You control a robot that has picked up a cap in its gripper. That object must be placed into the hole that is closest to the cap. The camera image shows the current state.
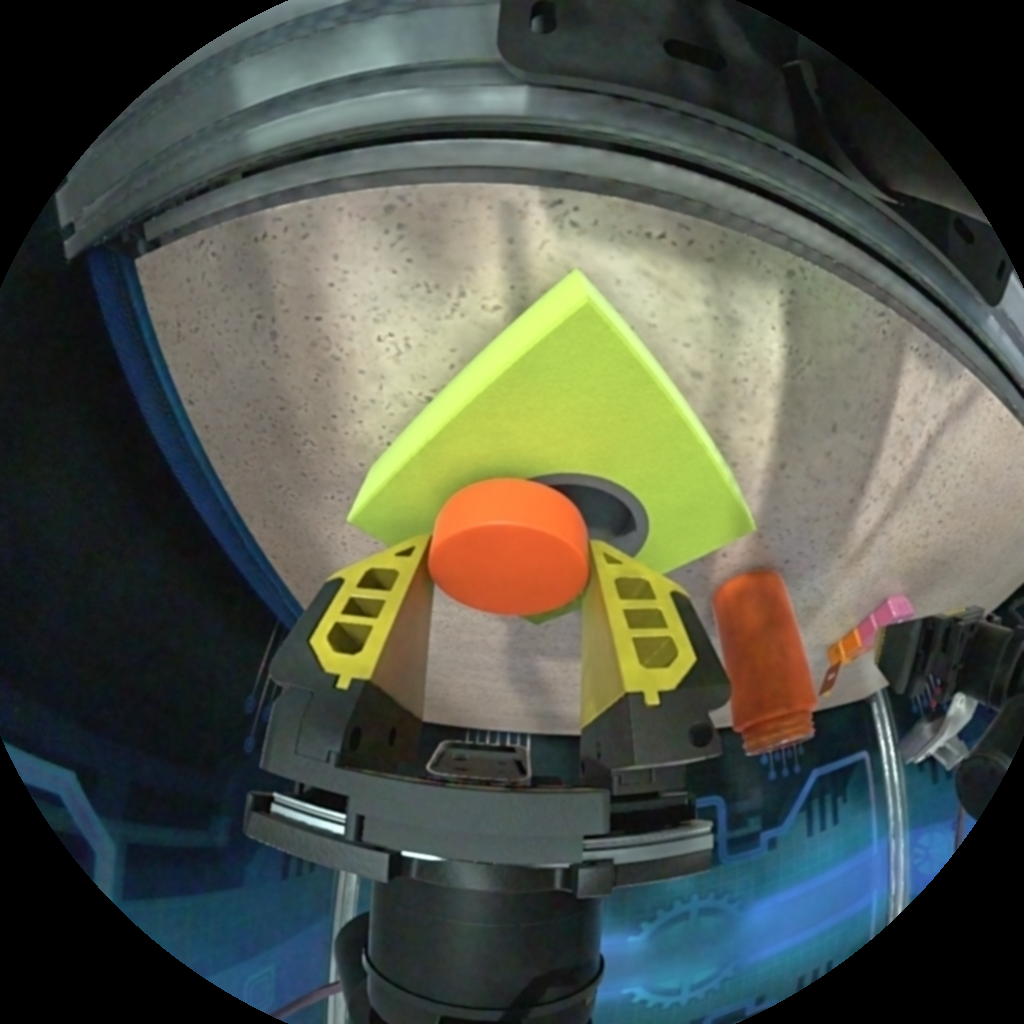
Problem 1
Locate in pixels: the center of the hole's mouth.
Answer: [565, 536]
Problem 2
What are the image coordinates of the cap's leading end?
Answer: [511, 533]
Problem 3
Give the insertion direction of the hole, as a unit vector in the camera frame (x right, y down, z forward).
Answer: [0.07, -0.74, 0.67]
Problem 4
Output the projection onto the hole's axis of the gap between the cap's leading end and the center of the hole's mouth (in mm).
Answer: 4.8
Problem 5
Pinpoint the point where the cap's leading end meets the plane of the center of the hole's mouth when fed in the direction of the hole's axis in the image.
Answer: [512, 522]
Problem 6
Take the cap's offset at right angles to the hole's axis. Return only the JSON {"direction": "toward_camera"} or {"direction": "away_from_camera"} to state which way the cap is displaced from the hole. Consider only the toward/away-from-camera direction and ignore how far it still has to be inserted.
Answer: {"direction": "toward_camera"}
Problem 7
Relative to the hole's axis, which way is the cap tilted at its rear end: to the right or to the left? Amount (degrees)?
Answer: 1° right
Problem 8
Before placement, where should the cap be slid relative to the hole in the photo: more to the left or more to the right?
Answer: It should be slid more to the right.
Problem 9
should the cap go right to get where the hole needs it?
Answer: yes
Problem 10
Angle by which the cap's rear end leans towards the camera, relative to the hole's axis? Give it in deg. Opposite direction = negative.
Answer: 1
